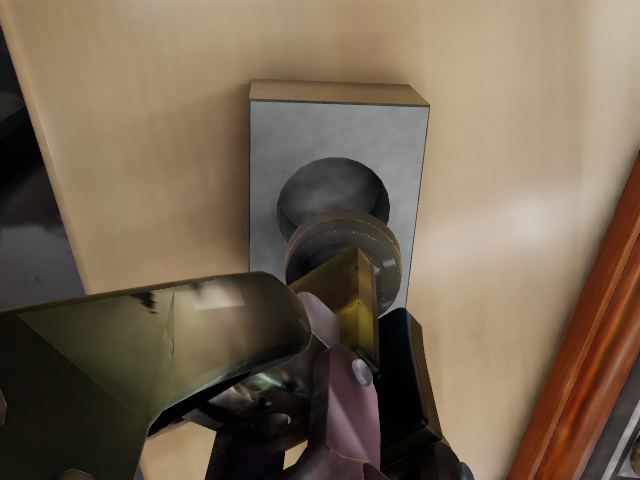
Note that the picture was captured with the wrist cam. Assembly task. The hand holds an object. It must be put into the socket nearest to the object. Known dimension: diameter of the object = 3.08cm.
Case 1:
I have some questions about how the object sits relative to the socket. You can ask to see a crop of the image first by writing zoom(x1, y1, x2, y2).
zoom(210, 120, 480, 390)
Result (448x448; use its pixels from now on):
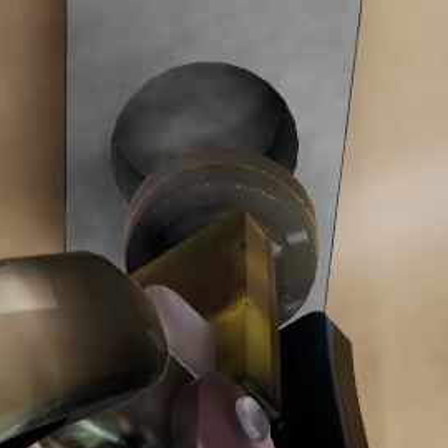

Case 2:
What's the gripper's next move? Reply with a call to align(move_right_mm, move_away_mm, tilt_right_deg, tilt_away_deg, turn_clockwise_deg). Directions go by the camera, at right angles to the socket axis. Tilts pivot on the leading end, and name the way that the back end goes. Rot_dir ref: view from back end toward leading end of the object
align(0.4, -7.6, 6, -2, 0)

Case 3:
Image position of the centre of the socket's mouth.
(205, 152)

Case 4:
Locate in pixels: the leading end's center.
(220, 234)

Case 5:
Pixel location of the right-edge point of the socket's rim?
(297, 131)

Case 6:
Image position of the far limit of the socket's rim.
(223, 235)

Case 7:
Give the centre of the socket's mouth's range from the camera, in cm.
17.9 cm

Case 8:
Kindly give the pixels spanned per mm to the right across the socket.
5.8

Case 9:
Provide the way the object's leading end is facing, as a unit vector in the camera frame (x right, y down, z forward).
[0.03, -0.47, 0.88]

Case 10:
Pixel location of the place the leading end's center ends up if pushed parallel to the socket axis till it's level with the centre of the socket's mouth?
(211, 192)
